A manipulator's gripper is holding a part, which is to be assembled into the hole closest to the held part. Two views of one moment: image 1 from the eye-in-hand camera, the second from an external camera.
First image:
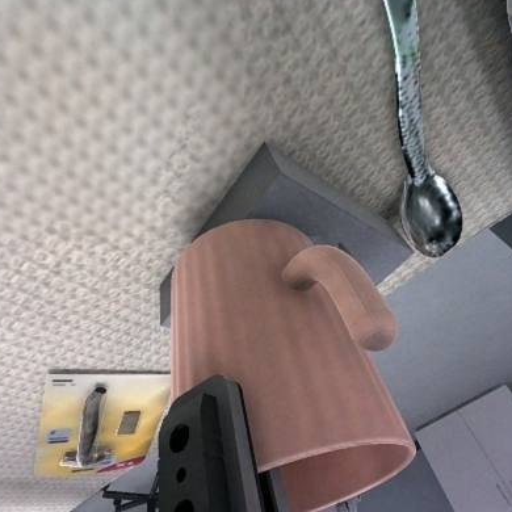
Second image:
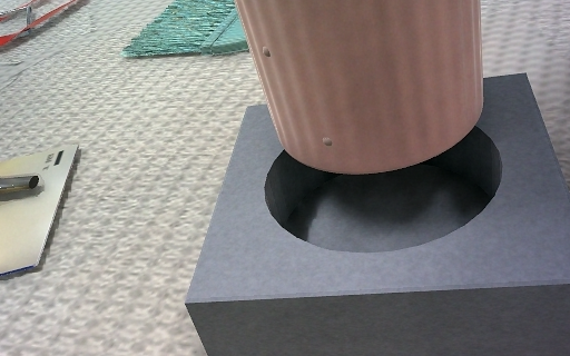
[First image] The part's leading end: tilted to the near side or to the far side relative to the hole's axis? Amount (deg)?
near side, 1°
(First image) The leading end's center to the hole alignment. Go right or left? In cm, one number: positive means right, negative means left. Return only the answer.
+2.08
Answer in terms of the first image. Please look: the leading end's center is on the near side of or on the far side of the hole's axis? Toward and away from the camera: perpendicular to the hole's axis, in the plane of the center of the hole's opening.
near side
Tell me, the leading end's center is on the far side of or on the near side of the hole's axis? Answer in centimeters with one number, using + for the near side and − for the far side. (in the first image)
+2.49
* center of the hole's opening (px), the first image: (292, 288)
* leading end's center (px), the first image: (246, 274)
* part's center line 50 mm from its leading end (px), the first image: (268, 361)
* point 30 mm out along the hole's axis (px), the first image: (309, 332)
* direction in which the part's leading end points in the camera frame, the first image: [-0.23, -0.67, 0.70]
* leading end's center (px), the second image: (377, 114)
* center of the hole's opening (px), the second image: (378, 170)
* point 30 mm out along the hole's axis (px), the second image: (366, 91)
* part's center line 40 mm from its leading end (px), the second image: (359, 12)
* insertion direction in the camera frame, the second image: [0.21, 0.79, 0.58]
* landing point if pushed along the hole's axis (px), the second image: (377, 117)
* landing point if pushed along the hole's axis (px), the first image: (246, 273)
